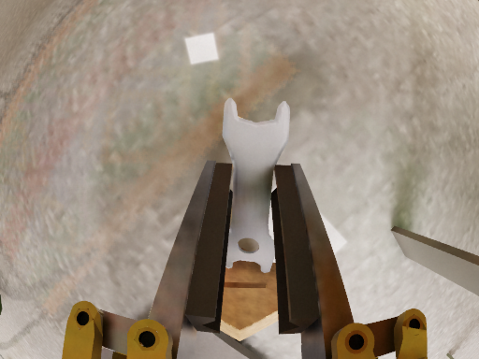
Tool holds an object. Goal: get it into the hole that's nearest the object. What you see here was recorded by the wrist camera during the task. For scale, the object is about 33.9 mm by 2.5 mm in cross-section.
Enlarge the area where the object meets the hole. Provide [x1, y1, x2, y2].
[140, 90, 370, 320]
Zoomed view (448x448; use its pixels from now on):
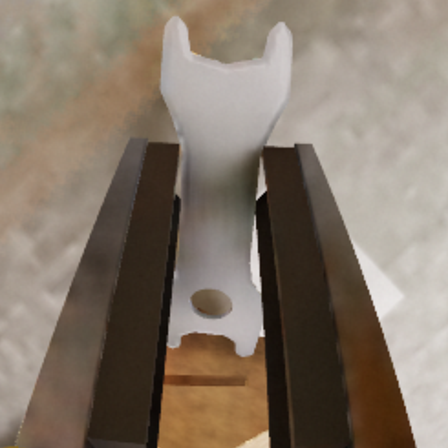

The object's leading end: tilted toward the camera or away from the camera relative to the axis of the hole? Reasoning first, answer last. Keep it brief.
If it were straight, the object would be seen about 31° from end-on
It's seen about 39° from end-on
Its rear end leans 39 - 31 = 8° away from the camera, so its leading end points toward the camera
So: Toward

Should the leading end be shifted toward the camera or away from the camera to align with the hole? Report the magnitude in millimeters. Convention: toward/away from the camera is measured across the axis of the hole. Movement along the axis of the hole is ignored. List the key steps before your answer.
Leading end at (207, 351), hole at (197, 380)
Gap along the axis ≈ 2.6 mm
Pushed straight in, it lands at (207, 355)
Its miss has a component of 25.9 px away from the camera
Scale that way ≈ 2.5 px/mm
Offset = 25.9 / 2.5 = 10.4 mm
So: Toward, 10.4 mm

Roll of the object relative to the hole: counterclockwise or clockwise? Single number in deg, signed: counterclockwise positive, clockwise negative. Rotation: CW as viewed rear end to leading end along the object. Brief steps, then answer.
Across its leading end, its midline runs from (166, 345) to (248, 355)
Matched to the hole, that would run from (166, 349) to (248, 351)
So it's rolled about 7° clockwise
So: -7

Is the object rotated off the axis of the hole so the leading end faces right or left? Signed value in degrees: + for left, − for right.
+1

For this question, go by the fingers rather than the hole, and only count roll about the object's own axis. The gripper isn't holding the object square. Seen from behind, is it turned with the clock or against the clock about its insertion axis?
It's turned with the clock.
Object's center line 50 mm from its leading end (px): (216, 234)
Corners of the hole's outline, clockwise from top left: (144, 373), (248, 375), (248, 386), (143, 383)
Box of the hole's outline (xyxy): [143, 373, 248, 386]
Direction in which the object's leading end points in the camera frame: [-0.03, 0.89, 0.46]
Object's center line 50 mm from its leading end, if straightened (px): (213, 252)
